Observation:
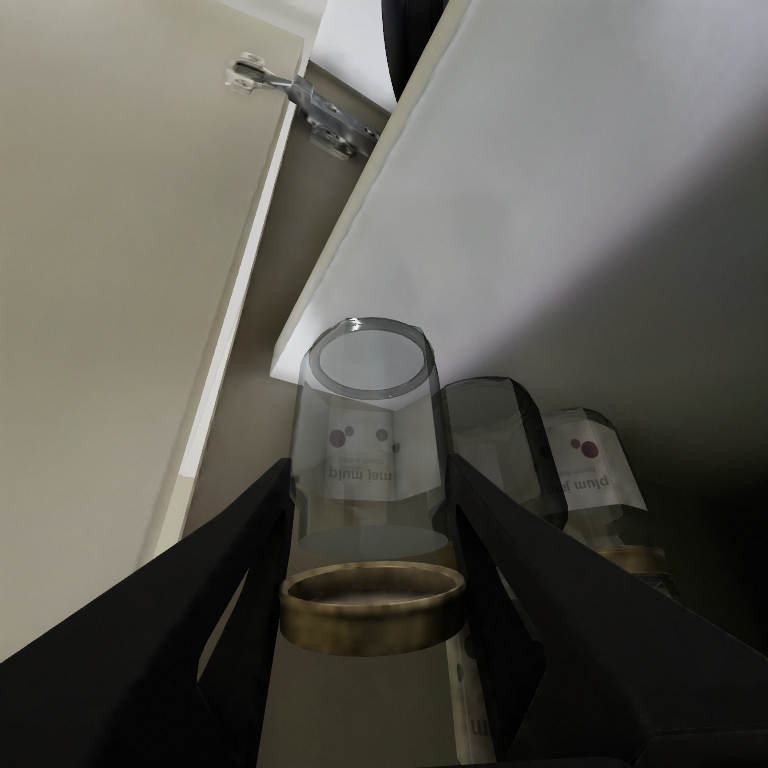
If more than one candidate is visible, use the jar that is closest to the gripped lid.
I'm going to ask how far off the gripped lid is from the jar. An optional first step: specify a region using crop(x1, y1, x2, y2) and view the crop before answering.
crop(240, 420, 520, 700)
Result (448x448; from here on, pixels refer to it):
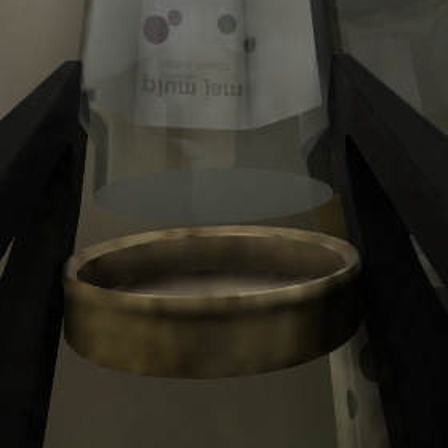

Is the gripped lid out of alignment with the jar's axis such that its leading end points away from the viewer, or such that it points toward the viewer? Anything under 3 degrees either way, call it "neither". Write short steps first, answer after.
If it were straight, the gripped lid would be seen about 82° from end-on
It's seen about 102° from end-on
Its rear end leans 102 - 82 = 20° away from the viewer, so its leading end points toward the viewer
Answer: Toward

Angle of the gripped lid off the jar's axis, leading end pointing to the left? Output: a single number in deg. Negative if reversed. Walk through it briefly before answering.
Leading end at (212, 253)
10 mm back along its center line: (213, 321)
If it were straight, that would be at (212, 324)
The difference has a component of 1.2 px to the right
At about 6.36 px/mm, that's 1.2 / 6.36 = 0.2 mm
Its rear end leans asin(0.2 / 10) = 1° that way, so its leading end points to the left
Answer: 1
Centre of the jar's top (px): (213, 200)
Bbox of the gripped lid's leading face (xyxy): [61, 225, 361, 297]
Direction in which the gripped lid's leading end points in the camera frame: [-0.03, -0.97, 0.26]
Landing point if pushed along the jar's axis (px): (212, 199)
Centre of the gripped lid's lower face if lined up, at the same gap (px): (213, 253)
